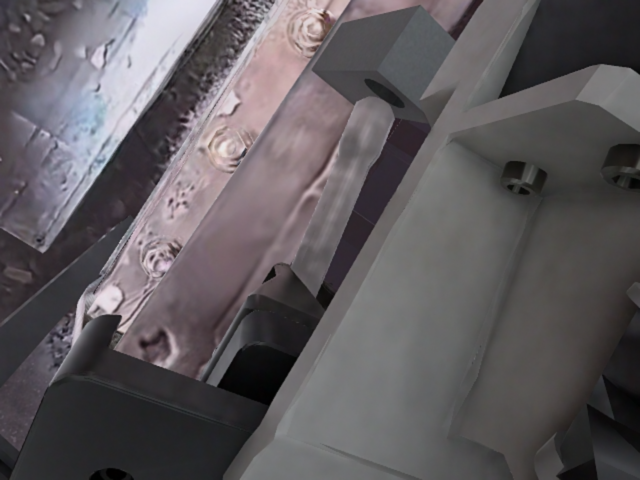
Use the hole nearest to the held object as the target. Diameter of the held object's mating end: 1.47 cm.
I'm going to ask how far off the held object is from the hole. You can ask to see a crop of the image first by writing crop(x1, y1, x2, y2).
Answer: crop(250, 80, 450, 280)
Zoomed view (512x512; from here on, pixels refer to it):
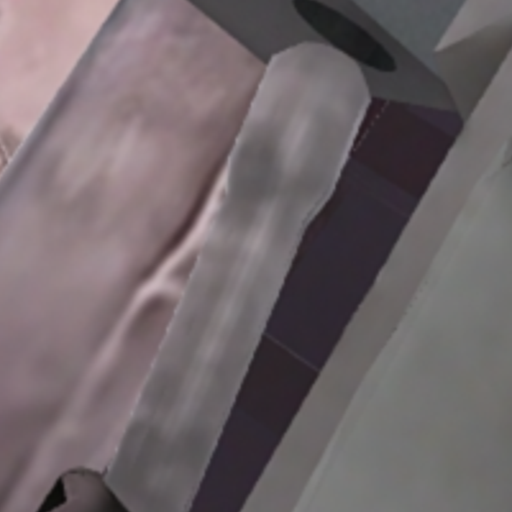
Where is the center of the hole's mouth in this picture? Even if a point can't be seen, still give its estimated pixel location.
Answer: [344, 35]
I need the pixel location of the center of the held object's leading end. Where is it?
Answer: [327, 62]
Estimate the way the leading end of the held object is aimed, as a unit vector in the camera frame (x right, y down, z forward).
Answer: [0.38, -0.91, 0.15]
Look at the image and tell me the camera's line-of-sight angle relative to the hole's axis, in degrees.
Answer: 77
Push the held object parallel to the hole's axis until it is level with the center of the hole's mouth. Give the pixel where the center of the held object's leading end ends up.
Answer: [349, 29]
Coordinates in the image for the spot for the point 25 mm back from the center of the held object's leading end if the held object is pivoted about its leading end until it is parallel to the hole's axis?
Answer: [225, 213]
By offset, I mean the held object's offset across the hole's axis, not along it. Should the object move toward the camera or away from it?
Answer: away
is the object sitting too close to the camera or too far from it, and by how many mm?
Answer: too close to the camera, 4.1 mm
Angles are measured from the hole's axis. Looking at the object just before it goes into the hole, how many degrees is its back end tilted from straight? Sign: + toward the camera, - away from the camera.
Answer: +14°
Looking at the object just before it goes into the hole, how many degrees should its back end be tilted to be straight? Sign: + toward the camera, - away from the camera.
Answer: -14°
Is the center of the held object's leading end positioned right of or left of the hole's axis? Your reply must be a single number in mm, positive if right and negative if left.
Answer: 0.2
